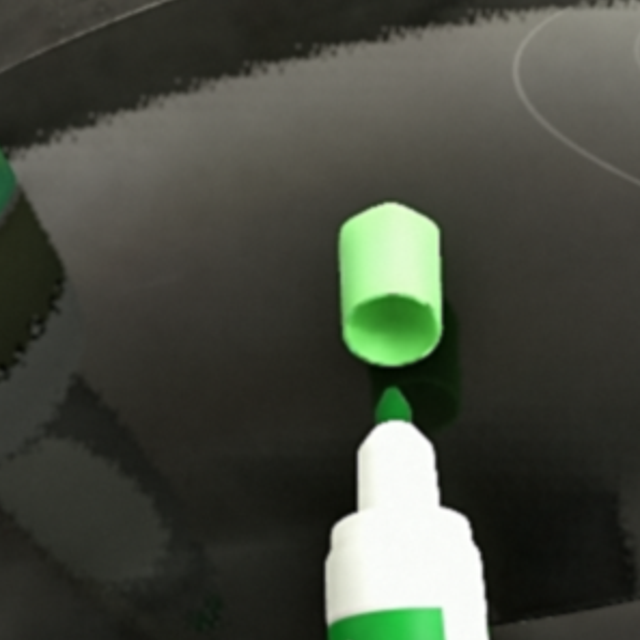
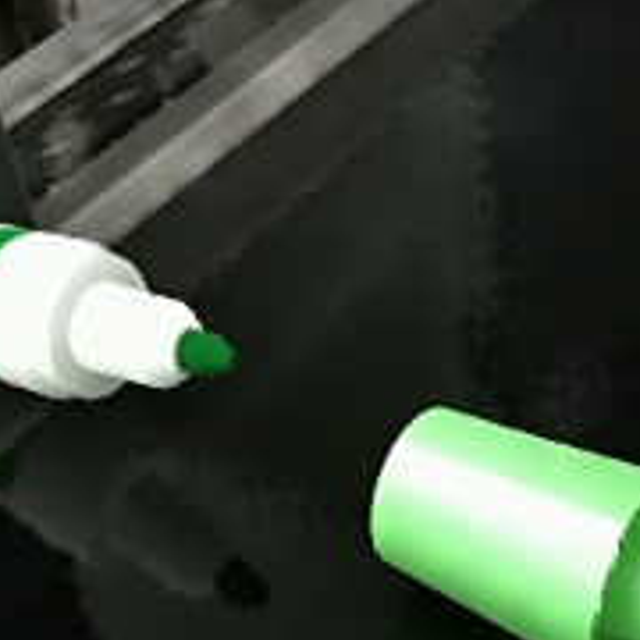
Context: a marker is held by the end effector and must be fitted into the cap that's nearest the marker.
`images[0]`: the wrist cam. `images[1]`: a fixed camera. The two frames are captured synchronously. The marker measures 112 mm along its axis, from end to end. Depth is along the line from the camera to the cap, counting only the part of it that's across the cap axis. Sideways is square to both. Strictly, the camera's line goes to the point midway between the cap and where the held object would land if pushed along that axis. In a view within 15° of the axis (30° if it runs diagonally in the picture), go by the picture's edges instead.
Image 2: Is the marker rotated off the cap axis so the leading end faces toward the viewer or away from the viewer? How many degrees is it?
9 degrees toward
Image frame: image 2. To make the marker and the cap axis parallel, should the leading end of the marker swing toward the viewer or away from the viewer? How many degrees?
9 degrees away
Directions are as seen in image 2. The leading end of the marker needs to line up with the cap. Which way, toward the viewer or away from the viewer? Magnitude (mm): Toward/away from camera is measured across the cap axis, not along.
6.3 mm away
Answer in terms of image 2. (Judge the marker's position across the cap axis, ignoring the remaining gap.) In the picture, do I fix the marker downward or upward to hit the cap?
Fix it downward in the picture.
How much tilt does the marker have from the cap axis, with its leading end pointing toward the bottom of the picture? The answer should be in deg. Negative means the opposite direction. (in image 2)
-6
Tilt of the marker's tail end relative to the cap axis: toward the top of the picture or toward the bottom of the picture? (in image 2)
Down
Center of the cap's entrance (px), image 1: (392, 331)
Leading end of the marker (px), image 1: (392, 389)
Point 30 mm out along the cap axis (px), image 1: (400, 489)
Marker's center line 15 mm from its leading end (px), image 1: (398, 498)
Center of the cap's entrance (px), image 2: (417, 485)
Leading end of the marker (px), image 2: (234, 361)
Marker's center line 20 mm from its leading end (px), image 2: (94, 325)
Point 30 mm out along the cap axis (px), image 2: (169, 378)
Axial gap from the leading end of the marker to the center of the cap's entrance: 19.7 mm
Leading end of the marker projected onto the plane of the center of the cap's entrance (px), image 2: (404, 431)
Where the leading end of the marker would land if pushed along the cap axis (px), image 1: (388, 293)
